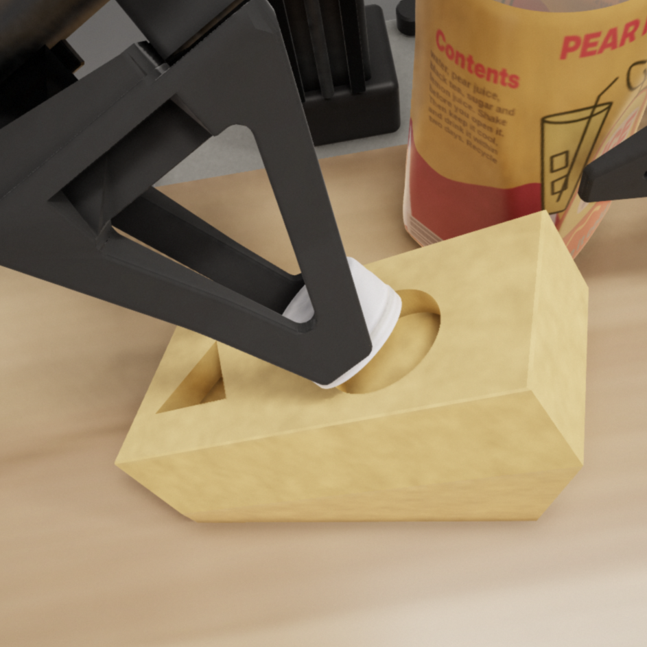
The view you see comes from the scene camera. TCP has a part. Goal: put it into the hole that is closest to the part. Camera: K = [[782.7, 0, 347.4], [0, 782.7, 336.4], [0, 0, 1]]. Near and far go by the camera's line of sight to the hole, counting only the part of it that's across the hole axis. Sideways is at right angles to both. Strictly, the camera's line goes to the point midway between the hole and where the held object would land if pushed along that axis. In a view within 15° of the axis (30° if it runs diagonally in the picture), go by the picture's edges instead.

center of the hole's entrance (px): [381, 339]
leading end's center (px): [358, 340]
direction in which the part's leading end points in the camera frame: [0.71, 0.61, 0.34]
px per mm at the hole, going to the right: 3.9
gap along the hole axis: 7 mm
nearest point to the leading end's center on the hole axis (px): [367, 322]
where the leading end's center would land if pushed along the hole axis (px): [372, 357]
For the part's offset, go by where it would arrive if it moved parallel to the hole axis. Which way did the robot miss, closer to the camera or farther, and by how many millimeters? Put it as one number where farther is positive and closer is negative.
-3 mm
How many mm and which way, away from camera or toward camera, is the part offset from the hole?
3 mm toward the camera.
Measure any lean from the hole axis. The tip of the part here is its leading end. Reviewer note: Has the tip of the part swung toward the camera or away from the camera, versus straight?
The tip has swung 15° toward the camera.
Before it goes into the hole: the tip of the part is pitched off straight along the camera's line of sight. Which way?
Toward the lens
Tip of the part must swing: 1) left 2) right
1
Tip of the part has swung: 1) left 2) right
2
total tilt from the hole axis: 17°
